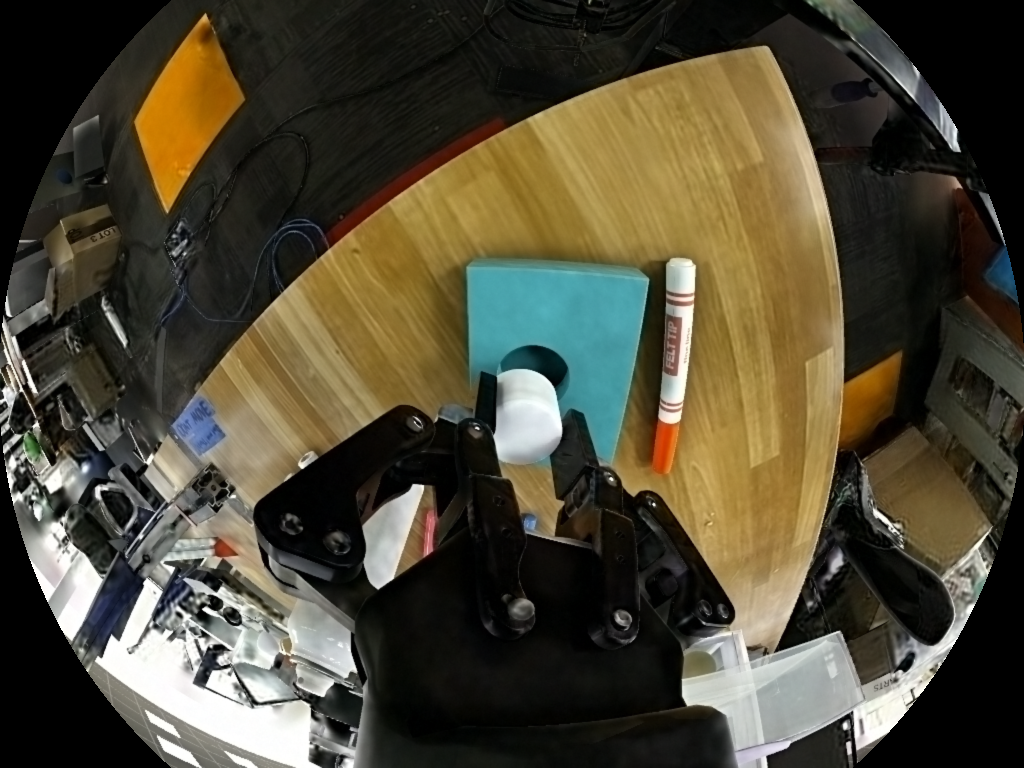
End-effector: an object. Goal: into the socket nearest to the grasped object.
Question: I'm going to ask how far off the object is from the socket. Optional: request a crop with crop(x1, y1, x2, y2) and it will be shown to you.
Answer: crop(430, 300, 610, 480)
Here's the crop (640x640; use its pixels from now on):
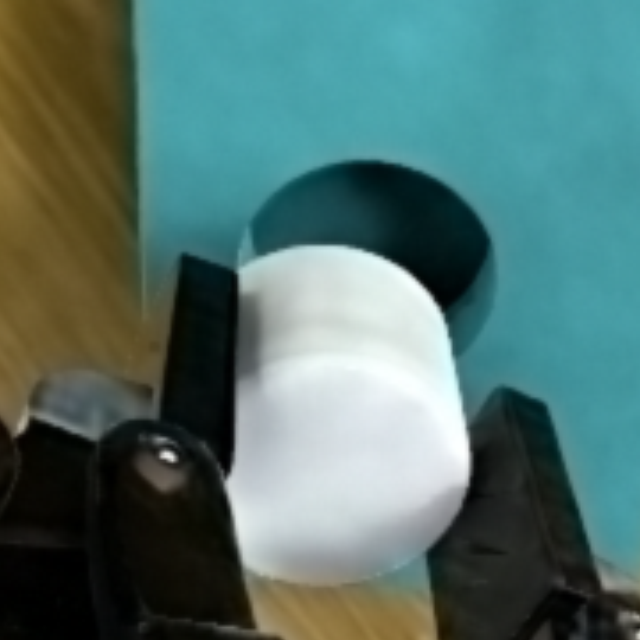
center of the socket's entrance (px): [366, 280]
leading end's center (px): [319, 360]
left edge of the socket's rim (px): [236, 267]
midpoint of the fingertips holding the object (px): [328, 382]
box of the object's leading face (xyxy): [187, 244, 449, 464]
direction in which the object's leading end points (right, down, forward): [-0.01, -0.51, 0.86]
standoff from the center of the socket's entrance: 15.9 mm
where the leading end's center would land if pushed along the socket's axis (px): [326, 299]

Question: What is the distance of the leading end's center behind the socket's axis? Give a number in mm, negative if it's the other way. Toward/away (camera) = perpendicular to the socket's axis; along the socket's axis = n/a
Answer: 3.7

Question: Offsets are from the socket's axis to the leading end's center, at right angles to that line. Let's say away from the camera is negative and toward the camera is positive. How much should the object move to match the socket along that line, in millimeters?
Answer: +3.7 mm

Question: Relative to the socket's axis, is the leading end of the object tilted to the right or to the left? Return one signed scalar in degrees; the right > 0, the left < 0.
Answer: -5.6

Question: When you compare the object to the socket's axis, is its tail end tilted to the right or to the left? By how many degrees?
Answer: right, 5.6 degrees

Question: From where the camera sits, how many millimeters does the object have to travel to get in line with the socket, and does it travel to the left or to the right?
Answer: 5.4 mm, to the right
